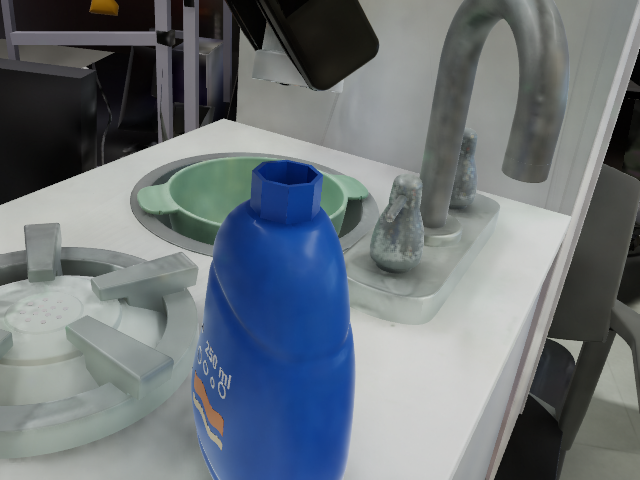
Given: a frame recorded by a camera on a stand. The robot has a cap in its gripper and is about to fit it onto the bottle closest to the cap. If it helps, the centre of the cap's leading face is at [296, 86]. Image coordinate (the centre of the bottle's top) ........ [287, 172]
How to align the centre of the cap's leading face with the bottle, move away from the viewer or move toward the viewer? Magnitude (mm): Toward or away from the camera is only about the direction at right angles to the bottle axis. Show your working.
Lower end at [296, 86], bottle at [287, 172]
Gap along the axis ≈ 22.9 mm
Pushed straight on, it lands at [290, 164]
Its miss has a component of 8.8 px away from the viewer
Scale that way ≈ 1.31 px/mm
Offset = 8.8 / 1.31 = 6.7 mm
Answer: Toward, 6.7 mm
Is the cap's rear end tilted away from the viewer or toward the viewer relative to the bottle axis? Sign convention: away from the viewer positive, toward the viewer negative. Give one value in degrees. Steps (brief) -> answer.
If it were straight, the cap would be seen about 75° from end-on
It's seen about 91° from end-on
Its rear end leans 91 - 75 = 16° away from the viewer, so its lower end points toward the viewer
Answer: 16
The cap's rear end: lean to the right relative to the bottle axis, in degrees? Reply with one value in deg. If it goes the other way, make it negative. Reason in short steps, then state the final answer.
Lower end at [296, 86]
10 mm back along its center line: [302, 49]
If it were straight, that would be at [299, 49]
The difference has a component of 2.3 px to the right
At about 3.71 px/mm, that's 2.3 / 3.71 = 0.6 mm
Its rear end leans asin(0.6 / 10) = 3° that way, so its lower end points to the left
Answer: 3
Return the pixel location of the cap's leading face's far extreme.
[296, 86]
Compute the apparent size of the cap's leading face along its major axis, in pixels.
92 px
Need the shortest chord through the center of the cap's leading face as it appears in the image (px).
1 px
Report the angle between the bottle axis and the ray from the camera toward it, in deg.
68 degrees
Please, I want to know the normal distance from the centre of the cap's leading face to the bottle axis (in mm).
6.8 mm
